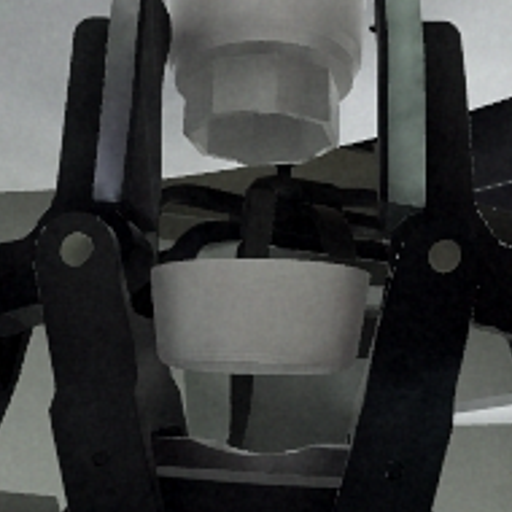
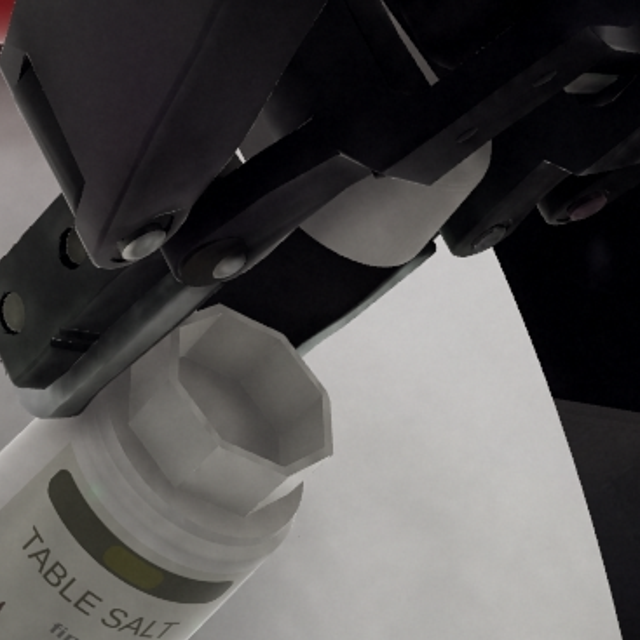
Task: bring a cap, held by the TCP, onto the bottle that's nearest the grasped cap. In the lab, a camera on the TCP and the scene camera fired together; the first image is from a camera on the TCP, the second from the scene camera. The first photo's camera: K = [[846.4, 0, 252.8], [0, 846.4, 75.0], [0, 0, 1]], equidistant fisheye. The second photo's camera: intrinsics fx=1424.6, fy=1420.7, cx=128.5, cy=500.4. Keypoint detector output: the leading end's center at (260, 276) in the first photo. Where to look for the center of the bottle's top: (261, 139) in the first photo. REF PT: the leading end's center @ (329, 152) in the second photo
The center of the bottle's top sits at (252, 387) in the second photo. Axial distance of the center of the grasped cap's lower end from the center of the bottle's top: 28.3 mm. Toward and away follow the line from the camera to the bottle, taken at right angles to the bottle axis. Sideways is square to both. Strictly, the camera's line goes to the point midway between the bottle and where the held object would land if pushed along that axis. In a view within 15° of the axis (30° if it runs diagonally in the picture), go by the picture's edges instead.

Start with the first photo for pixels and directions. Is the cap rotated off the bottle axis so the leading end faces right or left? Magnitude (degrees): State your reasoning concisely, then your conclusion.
Leading end at (260, 276)
10 mm back along its center line: (258, 343)
If it were straight, that would be at (258, 342)
The difference has a component of 0.0 px left
At about 6.85 px/mm, that's 0.0 / 6.85 = 0.0 mm
Its rear end leans asin(0.0 / 10) = 0° that way
Answer: 0°

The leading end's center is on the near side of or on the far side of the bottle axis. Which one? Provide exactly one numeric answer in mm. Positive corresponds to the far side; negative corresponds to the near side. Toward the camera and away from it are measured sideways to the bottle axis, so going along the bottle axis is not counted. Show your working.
The first photo: leading end at (260, 276), bottle at (261, 139)
The second photo: leading end at (329, 152), bottle at (252, 387)
Let g be the gap along the axis, d the offset away from the first photo's camera, and s the offset to the right in the first photo
s ≈ 0.3 mm
In the first photo it looks 20.5 mm out along the axis: 0.93 g + 0.37 d = 20.5
In the second photo it looks -13.9 mm across the axis (right is positive): 0.89 d + 0.46 s = -13.9
Solving: g = 28.3 mm, d = -15.8 mm
Answer: -15.8

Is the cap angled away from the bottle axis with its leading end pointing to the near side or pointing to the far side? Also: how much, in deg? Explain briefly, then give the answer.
If it were straight, the cap would be seen about 78° from end-on
It's seen about 82° from end-on
Its rear end leans 82 - 78 = 4° to the far side, so its leading end points to the near side
Answer: near side, 4°
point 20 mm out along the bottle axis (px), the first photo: (258, 248)
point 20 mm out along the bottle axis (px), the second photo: (344, 295)
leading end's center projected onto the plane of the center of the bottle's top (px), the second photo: (204, 293)
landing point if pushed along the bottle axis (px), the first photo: (264, 103)
